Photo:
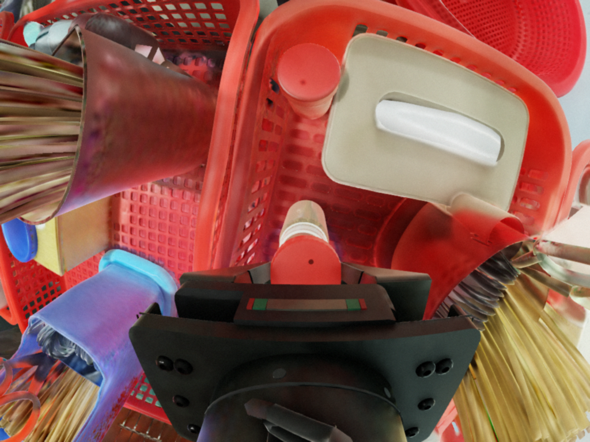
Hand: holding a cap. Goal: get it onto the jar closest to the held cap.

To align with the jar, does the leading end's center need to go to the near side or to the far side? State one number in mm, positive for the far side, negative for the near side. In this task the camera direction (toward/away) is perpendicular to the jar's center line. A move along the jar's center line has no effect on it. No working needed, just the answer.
0
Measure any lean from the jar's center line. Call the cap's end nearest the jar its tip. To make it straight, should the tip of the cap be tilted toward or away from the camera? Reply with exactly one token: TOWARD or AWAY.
TOWARD
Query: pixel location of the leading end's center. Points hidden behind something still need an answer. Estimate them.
(305, 269)
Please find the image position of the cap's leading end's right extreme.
(340, 270)
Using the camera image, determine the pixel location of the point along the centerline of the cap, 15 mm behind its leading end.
(305, 274)
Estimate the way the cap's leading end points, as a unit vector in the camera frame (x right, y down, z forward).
[0.04, -0.05, 1.00]
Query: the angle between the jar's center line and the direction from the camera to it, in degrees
22°
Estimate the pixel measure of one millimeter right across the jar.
1.4
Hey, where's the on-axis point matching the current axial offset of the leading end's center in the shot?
(301, 269)
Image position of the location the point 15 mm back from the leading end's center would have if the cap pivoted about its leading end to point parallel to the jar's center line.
(305, 280)
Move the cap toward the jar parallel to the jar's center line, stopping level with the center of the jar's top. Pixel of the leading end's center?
(306, 252)
